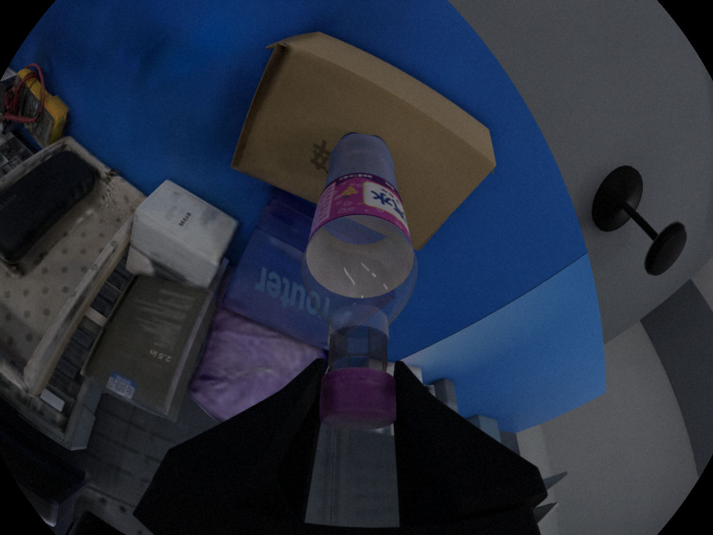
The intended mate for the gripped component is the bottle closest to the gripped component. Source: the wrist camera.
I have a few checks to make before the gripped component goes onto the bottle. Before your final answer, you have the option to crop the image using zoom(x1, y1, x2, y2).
zoom(290, 320, 400, 430)
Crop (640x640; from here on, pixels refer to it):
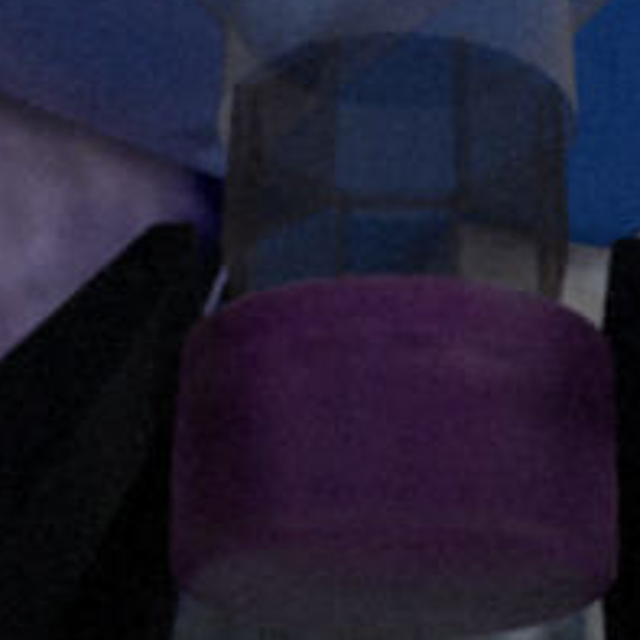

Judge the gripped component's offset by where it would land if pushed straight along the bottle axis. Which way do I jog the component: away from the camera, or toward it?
toward

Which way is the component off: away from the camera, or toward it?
away

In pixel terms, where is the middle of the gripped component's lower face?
(396, 366)

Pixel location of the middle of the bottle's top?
(395, 279)

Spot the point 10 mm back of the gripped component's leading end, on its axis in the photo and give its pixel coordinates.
(394, 498)

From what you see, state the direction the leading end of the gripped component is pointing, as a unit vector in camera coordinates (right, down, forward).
[0.02, -0.68, 0.73]

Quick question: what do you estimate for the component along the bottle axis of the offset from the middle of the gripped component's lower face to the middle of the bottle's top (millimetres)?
4.4

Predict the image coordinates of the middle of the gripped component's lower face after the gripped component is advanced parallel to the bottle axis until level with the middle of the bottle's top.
(397, 310)
